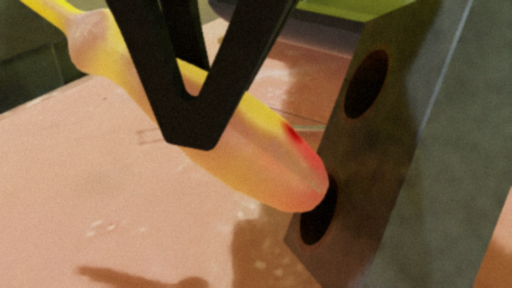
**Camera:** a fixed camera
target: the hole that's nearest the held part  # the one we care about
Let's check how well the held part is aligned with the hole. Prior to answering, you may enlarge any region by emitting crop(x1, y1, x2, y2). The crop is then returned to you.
crop(170, 58, 400, 288)
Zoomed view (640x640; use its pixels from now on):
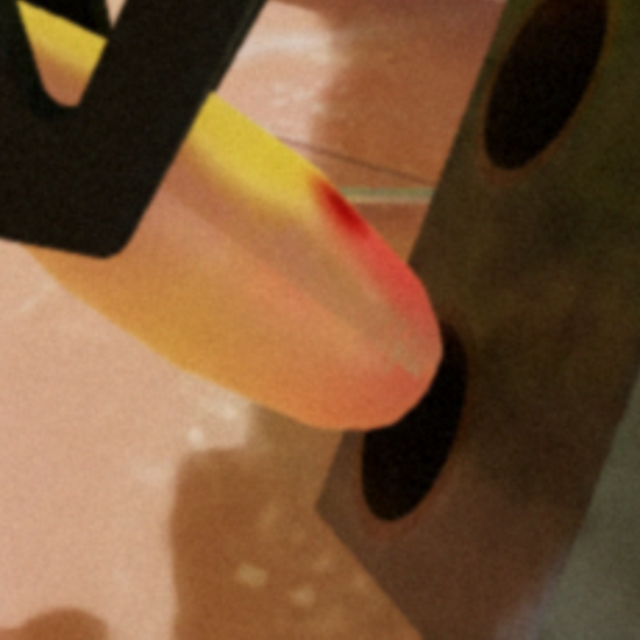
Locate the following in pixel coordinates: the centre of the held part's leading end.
(420, 390)
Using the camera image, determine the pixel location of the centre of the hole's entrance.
(410, 419)
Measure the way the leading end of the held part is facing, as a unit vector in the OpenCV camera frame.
[0.81, 0.58, 0.07]
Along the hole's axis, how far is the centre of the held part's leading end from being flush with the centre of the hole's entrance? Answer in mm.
1.0 mm
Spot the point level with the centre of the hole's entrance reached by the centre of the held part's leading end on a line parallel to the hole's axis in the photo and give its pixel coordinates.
(428, 393)
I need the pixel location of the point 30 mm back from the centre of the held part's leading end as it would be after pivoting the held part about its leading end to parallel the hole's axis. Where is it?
(183, 307)
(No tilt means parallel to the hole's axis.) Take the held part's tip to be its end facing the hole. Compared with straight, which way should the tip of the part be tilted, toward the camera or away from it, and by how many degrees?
Away from the camera, 7.7°
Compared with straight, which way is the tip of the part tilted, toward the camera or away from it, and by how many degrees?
Toward the camera, 7.7°
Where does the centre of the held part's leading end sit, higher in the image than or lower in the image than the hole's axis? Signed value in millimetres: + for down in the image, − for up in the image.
-3.6
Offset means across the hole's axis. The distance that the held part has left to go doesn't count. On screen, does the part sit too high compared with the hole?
Yes
